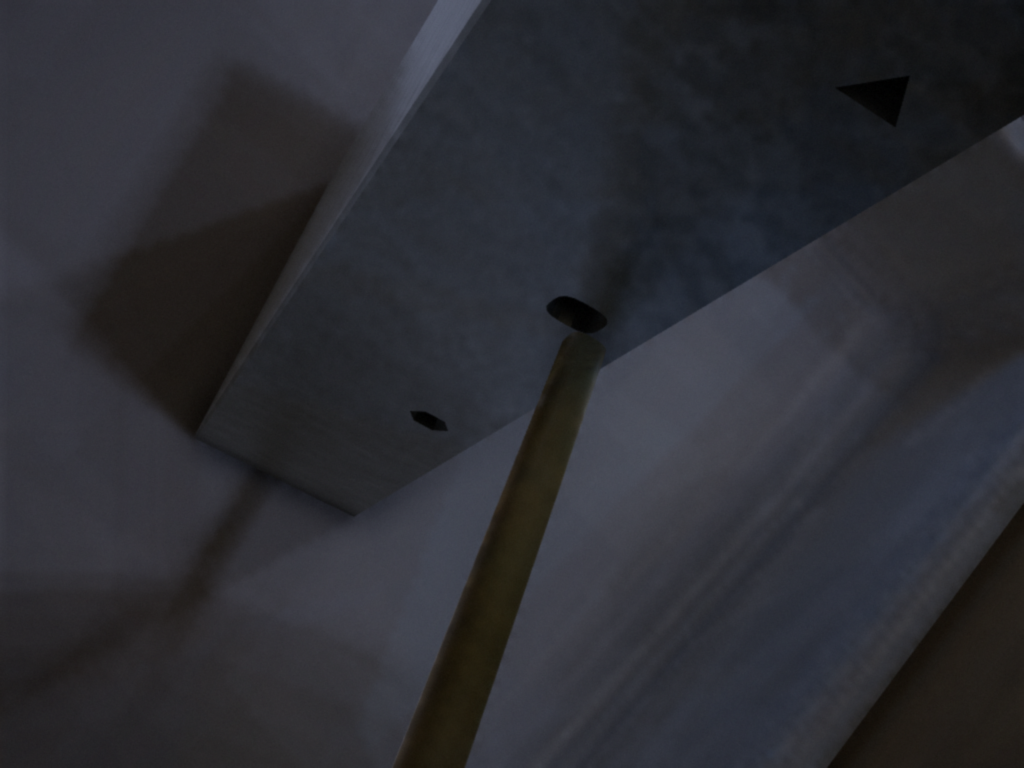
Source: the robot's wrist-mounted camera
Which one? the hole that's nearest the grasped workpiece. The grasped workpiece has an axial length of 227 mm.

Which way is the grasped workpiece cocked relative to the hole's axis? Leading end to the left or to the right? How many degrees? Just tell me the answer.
Left, 1 deg
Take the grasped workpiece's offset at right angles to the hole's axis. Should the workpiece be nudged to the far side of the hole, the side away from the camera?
No
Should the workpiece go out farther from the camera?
No
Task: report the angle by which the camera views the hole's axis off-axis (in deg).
63 deg
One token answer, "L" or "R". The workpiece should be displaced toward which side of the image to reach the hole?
L
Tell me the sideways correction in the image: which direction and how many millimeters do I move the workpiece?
Left, 2 mm
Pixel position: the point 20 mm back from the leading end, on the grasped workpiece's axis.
(521, 515)
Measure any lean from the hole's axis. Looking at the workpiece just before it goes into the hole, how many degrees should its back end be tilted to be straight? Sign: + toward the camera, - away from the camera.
-12°
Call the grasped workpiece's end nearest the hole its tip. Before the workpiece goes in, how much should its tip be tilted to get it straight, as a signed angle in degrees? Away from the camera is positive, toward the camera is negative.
-12°
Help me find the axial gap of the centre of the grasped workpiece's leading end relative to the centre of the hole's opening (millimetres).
2 mm
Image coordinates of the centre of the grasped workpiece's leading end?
(583, 347)
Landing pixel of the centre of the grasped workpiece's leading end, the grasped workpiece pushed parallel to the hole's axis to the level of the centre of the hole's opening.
(589, 331)
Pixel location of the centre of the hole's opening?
(576, 315)
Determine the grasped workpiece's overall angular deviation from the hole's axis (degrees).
12 deg
